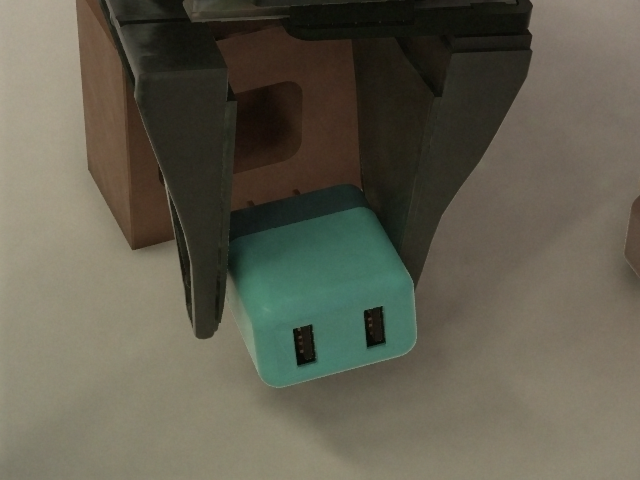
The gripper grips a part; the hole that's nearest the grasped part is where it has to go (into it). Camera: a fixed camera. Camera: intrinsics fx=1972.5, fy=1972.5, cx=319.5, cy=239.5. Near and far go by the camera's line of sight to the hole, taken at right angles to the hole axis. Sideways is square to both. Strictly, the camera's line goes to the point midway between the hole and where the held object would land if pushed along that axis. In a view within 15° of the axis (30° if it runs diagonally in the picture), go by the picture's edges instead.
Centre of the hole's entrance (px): (230, 135)
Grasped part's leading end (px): (272, 201)
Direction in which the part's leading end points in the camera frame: [-0.29, -0.56, 0.78]
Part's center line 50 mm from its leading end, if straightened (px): (348, 320)
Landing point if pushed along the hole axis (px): (230, 135)

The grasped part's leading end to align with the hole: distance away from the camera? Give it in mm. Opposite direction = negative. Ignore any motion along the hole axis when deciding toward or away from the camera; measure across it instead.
0

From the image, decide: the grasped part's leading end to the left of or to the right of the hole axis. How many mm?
0 mm

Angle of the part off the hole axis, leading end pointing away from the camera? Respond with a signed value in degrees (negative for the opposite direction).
8

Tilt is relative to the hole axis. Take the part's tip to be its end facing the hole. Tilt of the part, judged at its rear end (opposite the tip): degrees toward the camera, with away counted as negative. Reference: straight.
8°

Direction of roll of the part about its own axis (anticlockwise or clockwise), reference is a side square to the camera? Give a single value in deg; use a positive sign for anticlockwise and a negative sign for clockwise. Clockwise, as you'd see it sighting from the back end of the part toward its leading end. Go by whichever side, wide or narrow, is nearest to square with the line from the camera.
-16

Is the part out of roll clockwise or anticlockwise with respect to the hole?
Anticlockwise

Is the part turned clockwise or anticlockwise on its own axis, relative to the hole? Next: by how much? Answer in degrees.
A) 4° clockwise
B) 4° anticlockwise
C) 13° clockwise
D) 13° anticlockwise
B

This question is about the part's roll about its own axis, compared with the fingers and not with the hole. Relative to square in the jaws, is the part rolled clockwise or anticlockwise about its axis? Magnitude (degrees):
Anticlockwise, 12°

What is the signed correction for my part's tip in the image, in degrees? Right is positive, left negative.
-4°
